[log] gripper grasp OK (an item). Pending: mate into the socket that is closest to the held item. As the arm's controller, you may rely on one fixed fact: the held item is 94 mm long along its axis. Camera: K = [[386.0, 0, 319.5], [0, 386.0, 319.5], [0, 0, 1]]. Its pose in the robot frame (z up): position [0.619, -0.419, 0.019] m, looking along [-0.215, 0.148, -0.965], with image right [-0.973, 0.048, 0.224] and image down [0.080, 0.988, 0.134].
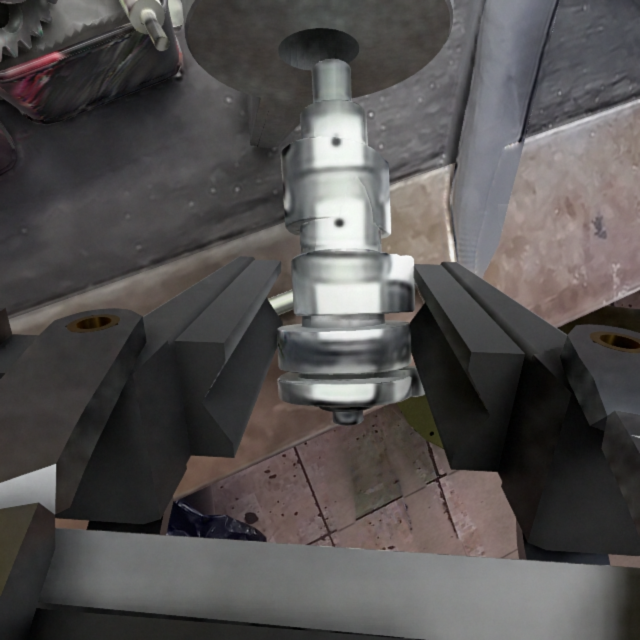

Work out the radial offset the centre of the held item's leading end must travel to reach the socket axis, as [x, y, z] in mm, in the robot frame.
[4.2, 0.0, 4.6]

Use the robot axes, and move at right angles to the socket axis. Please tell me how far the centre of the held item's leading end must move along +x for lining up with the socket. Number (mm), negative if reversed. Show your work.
Move right ≈ -2.9 mm, along [-0.97, 0.00, 0.26]
Move farther from the camera ≈ -5.5 mm, along [-0.26, 0.00, -0.97]
x: -2.9 × -0.97 + -5.5 × -0.26 = 4.2 mm
=> +4.2

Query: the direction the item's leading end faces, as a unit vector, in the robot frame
[-0.02, -1.00, -0.07]

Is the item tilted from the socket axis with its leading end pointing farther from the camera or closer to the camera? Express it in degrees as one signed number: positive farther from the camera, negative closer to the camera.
+4

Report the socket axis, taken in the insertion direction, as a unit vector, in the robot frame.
[0.00, -1.00, 0.00]

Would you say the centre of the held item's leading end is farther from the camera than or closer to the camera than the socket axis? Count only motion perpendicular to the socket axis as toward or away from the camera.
Farther

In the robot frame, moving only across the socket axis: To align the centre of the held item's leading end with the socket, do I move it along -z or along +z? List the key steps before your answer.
Move right ≈ -2.9 mm, along [-0.97, 0.00, 0.26]
Move farther from the camera ≈ -5.5 mm, along [-0.26, 0.00, -0.97]
z: -2.9 × 0.26 + -5.5 × -0.97 = 4.6 mm
=> +z

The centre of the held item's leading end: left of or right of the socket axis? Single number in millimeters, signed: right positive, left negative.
+2.9

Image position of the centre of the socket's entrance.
(318, 51)

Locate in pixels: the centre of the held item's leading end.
(331, 69)

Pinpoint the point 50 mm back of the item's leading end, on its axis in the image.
(338, 265)

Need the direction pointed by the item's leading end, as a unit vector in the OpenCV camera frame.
[-0.04, -1.00, -0.07]

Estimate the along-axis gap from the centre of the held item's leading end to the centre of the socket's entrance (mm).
1.6 mm

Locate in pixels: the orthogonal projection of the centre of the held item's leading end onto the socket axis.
(319, 58)

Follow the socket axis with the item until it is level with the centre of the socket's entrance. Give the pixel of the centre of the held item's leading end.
(330, 62)
